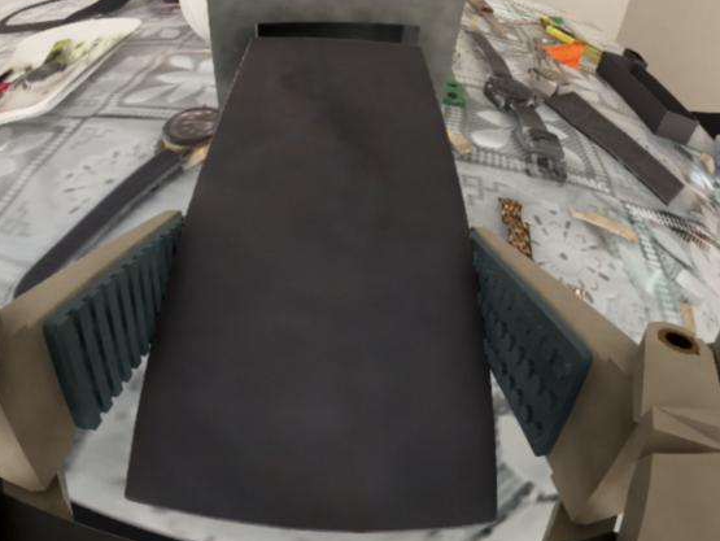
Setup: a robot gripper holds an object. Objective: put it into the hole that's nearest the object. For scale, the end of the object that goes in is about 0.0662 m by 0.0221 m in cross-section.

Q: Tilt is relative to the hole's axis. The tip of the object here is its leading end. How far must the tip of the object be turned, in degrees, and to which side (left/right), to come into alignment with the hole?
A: 12 degrees, left

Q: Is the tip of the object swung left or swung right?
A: It's swung right.

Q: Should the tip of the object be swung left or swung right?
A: It should be swung left.

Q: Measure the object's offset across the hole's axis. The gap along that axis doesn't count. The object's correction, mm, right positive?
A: 3.4 mm

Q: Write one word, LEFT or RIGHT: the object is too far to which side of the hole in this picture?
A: LEFT

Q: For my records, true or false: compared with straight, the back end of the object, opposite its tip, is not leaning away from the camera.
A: False

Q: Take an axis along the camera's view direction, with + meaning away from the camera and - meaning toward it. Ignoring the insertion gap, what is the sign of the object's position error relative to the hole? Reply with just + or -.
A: +
